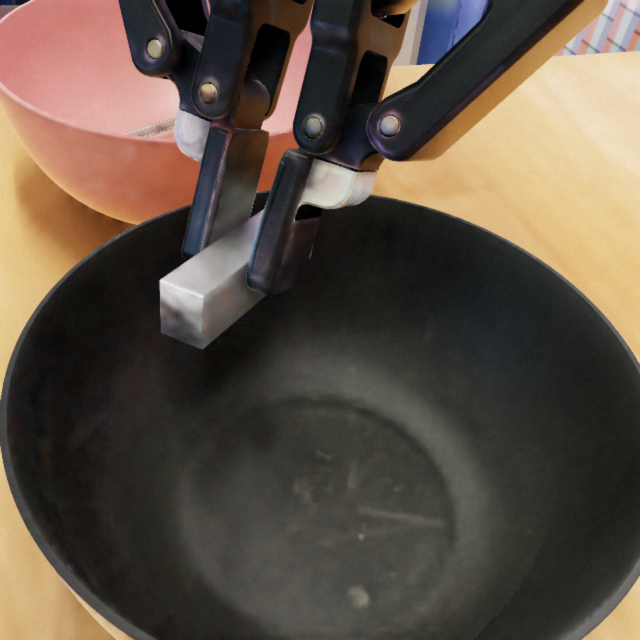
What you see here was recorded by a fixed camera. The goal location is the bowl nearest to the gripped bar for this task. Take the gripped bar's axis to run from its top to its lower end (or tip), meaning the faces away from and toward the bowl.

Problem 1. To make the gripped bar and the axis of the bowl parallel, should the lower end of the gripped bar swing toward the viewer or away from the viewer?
away
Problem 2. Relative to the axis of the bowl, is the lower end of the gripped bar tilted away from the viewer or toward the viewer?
toward
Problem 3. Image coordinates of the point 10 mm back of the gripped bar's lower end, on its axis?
x=244, y=261
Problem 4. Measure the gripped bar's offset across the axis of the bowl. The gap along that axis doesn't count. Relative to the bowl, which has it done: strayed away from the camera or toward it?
away
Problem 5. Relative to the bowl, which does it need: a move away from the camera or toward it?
toward
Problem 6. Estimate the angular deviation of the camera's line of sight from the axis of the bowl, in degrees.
44.1
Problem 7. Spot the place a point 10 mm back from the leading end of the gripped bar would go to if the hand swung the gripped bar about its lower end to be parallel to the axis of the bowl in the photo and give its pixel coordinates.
x=243, y=264
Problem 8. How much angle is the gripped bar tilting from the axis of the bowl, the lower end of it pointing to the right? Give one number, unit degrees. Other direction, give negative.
-0.2
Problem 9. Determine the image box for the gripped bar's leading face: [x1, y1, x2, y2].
[160, 244, 311, 351]
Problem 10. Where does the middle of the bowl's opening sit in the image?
x=341, y=367
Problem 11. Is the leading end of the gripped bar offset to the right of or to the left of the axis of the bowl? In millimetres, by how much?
28.7 mm left
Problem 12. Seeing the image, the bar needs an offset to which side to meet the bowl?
The right
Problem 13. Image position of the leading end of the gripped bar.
x=242, y=292
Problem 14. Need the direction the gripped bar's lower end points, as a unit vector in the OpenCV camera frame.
[-0.10, 0.81, 0.57]
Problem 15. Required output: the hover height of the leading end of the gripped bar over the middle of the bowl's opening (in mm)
3.9
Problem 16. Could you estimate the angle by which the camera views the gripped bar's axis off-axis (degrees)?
56.7
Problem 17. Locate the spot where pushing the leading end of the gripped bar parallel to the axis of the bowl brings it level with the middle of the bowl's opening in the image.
x=242, y=302
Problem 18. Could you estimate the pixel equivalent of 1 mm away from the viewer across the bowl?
2.7
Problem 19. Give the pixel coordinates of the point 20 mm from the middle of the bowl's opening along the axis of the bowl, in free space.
x=350, y=311
